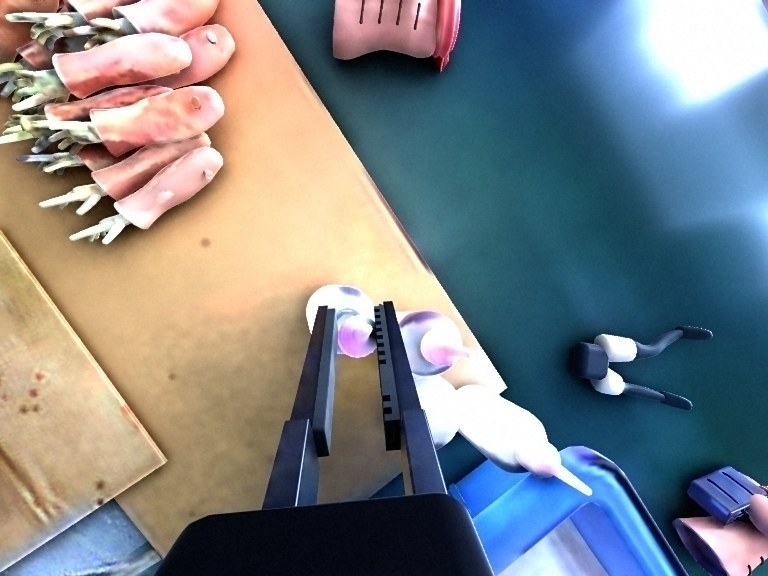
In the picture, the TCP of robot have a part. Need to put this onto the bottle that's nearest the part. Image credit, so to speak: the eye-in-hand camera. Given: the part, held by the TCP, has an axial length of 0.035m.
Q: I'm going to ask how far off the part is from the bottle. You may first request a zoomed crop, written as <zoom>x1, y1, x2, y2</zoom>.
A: <zoom>310, 300, 410, 400</zoom>
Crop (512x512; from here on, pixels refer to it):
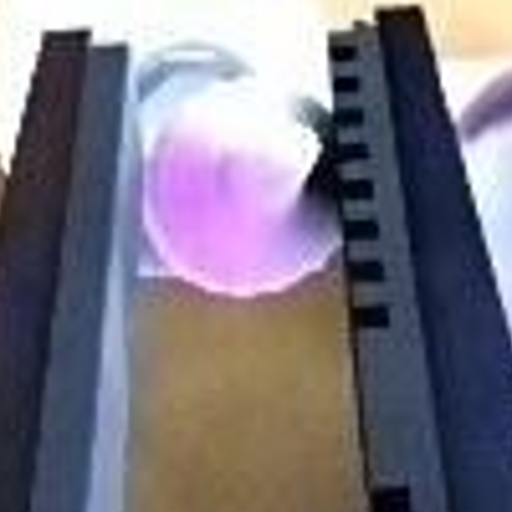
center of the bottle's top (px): (193, 128)
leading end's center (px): (240, 192)
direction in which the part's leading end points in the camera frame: [-0.17, 0.23, 0.96]
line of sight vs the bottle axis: 7°

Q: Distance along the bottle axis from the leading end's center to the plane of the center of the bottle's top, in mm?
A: Can't tell exactly when looking along the axis: probably 0 to 11 mm. A look from the side would settle it.
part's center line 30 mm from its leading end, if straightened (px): (270, 265)
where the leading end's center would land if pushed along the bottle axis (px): (236, 183)

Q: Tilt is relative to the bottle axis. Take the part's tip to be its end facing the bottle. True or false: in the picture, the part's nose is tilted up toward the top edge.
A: False

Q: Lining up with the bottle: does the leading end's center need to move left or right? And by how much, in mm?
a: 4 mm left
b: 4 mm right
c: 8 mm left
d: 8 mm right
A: a

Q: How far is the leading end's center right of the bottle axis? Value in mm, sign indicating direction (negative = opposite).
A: +4

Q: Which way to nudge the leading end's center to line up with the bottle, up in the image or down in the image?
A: up

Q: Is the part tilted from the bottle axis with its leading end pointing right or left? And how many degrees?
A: left, 1°

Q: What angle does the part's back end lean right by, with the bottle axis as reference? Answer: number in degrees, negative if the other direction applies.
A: +1
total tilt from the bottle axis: 14°
